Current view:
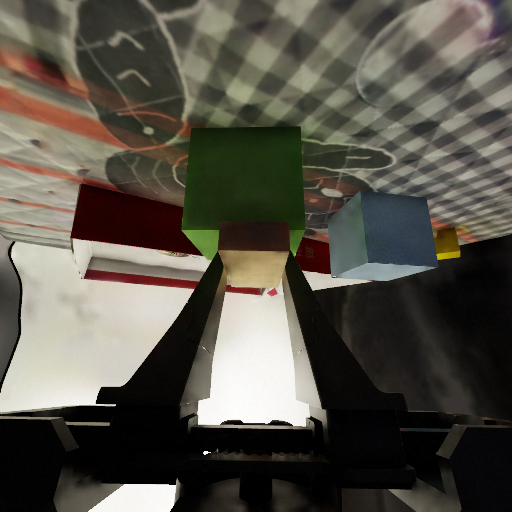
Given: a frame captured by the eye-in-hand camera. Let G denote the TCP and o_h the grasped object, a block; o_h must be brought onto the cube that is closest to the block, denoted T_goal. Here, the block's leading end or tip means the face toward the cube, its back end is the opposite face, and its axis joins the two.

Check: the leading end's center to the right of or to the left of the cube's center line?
Right

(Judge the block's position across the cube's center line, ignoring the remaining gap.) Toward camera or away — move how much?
14.5 mm away from the camera.

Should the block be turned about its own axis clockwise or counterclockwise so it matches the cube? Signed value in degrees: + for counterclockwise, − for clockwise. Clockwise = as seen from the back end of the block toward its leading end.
1.7

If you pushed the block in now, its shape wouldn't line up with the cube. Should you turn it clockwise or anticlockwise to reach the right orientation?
Turn it anticlockwise.

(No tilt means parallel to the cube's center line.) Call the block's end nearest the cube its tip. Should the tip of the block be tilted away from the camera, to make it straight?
No

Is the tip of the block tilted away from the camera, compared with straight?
Yes

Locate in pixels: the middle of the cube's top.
[247, 248]

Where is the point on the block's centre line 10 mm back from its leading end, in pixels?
[254, 266]

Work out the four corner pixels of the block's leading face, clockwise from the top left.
[219, 220], [289, 221], [278, 267], [232, 266]

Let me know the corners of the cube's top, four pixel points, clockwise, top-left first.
[180, 229], [306, 230], [293, 261], [207, 260]

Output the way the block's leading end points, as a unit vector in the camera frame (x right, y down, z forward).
[0.02, -0.93, 0.36]

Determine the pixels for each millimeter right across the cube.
1.7

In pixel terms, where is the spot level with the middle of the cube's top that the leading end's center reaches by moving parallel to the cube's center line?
[255, 240]
